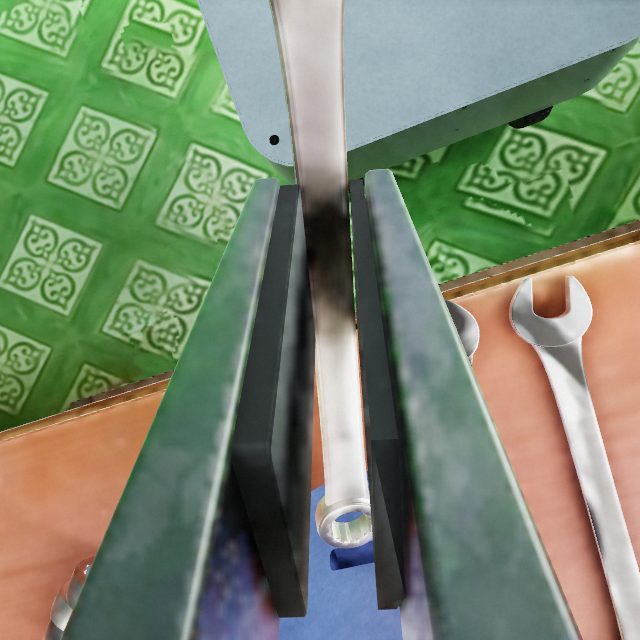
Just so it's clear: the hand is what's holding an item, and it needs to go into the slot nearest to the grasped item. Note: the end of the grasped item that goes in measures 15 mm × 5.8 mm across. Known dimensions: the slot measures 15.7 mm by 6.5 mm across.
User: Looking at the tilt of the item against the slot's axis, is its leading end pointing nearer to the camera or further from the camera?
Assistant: Further

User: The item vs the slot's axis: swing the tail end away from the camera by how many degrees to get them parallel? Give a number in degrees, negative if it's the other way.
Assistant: +8.2

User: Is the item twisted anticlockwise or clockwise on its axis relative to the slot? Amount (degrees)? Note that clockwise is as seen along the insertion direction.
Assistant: 8.9° anticlockwise

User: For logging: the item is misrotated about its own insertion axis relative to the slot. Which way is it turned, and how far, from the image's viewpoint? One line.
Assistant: counterclockwise 8.9 degrees

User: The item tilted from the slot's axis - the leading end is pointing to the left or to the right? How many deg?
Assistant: 11.3° left

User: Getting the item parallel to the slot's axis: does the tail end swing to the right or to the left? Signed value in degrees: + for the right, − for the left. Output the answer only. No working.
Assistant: -11.3

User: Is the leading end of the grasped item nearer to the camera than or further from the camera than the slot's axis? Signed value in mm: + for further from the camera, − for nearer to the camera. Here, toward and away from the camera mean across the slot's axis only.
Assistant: -3.9

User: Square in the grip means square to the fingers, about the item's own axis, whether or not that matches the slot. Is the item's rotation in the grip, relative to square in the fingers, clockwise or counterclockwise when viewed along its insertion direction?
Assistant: Counterclockwise

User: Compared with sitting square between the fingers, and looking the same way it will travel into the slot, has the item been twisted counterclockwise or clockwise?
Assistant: counterclockwise

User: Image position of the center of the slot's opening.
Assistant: [360, 554]

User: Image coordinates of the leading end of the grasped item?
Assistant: [350, 539]

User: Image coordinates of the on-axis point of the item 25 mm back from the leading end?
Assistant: [343, 459]

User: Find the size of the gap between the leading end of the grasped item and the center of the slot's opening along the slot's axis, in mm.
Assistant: 9.3

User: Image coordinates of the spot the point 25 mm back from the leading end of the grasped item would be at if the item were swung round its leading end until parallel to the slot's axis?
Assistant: [317, 456]

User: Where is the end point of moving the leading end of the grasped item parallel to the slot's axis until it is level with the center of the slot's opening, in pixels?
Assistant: [362, 567]
